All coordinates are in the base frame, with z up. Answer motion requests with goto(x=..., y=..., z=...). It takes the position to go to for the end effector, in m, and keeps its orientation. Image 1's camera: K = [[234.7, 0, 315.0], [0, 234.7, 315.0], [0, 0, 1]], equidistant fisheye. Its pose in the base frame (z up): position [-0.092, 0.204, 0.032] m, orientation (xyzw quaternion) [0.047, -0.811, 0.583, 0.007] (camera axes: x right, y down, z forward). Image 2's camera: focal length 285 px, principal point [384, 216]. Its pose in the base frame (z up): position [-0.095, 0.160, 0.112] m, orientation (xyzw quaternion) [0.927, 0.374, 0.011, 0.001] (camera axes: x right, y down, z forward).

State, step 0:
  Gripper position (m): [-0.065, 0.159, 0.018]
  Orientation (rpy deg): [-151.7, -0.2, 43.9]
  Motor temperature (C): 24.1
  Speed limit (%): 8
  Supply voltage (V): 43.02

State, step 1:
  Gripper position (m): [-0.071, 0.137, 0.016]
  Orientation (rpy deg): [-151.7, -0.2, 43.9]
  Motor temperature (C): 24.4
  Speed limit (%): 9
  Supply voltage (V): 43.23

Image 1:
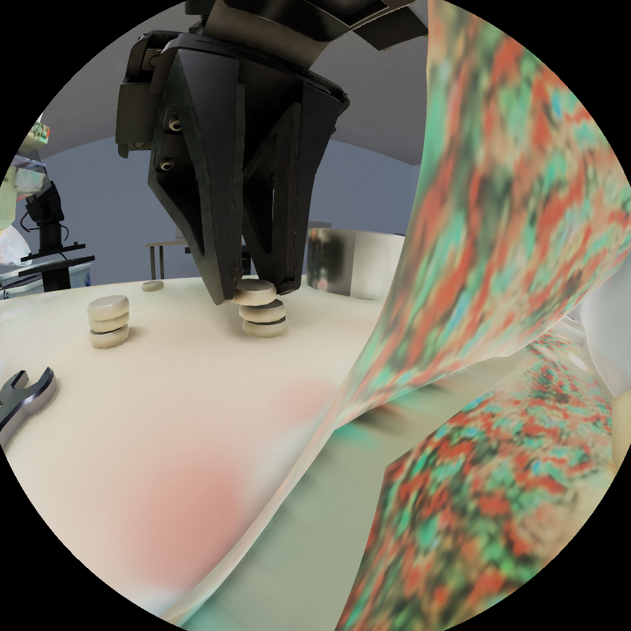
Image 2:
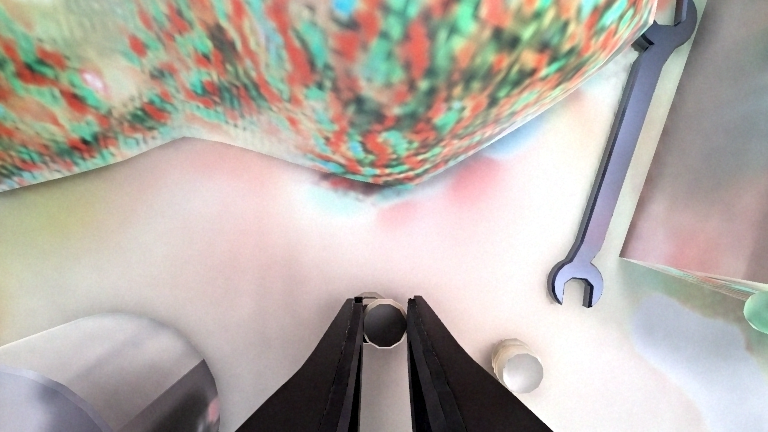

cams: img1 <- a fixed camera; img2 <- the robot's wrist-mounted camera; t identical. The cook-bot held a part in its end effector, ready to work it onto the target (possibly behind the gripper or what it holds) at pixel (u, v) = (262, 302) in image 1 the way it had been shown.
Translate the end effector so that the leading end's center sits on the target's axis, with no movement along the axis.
goto(x=-0.073, y=0.132, z=0.016)

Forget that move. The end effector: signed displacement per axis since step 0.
[-0.006, -0.022, -0.002]

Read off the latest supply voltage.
43.23 V
